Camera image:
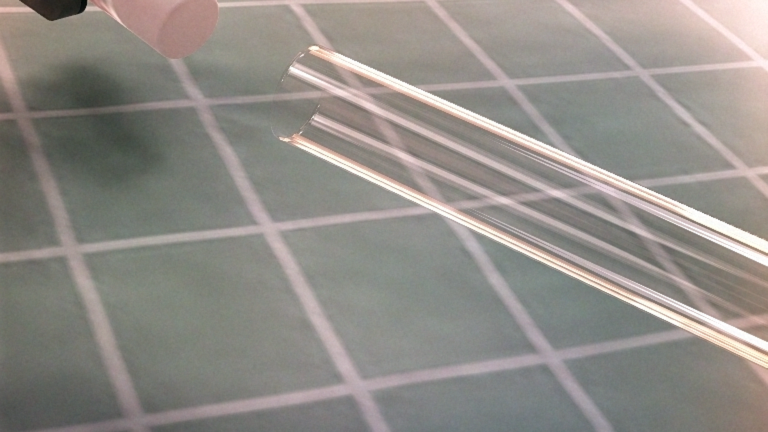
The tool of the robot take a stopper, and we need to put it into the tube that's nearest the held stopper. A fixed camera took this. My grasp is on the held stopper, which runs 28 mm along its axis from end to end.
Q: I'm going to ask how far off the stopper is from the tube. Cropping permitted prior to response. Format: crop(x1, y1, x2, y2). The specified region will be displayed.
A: crop(130, 0, 440, 310)
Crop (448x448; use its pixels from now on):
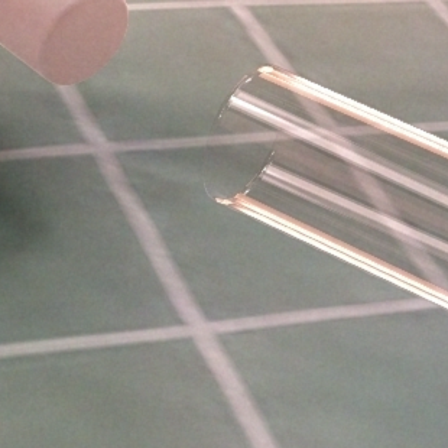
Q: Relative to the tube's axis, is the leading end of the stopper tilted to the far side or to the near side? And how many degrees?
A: near side, 6°
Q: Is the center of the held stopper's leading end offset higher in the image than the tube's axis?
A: yes
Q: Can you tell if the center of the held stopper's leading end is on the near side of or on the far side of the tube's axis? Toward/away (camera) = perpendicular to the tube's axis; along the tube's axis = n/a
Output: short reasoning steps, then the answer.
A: Leading end at [87, 40], tube at [245, 133]
Gap along the axis ≈ 30.6 mm
Pushed straight in, it lands at [266, 120]
Its miss has a component of 14.1 px to the far side
Scale that way ≈ 3.31 px/mm
Offset = 14.1 / 3.31 = 4.3 mm
Answer: far side
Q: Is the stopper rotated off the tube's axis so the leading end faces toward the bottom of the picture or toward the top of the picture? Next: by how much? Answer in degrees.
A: down, 14°
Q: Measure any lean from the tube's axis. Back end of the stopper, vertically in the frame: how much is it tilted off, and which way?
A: 14°, up
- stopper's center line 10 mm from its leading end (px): [43, 2]
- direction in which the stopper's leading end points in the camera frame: [0.68, 0.59, -0.43]
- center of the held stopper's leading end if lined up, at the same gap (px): [64, 51]
